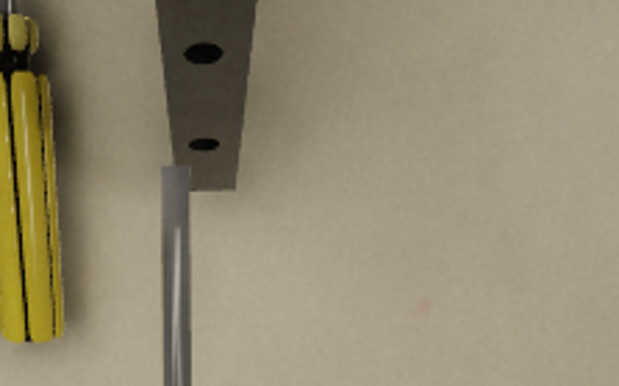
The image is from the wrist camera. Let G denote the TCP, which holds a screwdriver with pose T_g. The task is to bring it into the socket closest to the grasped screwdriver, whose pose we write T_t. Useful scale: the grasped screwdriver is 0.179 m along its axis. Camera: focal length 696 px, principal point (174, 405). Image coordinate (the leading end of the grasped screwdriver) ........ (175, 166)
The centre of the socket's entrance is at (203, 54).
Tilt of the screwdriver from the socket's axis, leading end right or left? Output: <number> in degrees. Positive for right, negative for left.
0
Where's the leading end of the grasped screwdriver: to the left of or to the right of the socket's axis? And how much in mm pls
5.1 mm left
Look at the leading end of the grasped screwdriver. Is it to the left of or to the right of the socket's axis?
left
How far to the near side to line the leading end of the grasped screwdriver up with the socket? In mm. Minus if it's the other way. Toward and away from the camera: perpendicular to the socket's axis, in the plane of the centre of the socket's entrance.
5.1
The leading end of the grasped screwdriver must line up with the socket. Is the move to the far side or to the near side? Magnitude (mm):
5.1 mm to the near side
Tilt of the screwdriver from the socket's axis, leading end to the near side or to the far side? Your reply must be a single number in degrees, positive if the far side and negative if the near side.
-1
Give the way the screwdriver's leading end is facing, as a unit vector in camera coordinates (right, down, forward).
[-0.01, -1.00, 0.04]
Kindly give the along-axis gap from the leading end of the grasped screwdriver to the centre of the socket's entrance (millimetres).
17.3
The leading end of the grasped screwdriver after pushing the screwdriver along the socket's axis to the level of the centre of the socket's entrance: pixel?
(174, 71)
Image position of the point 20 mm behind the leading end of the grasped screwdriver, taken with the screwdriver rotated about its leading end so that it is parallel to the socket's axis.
(176, 278)
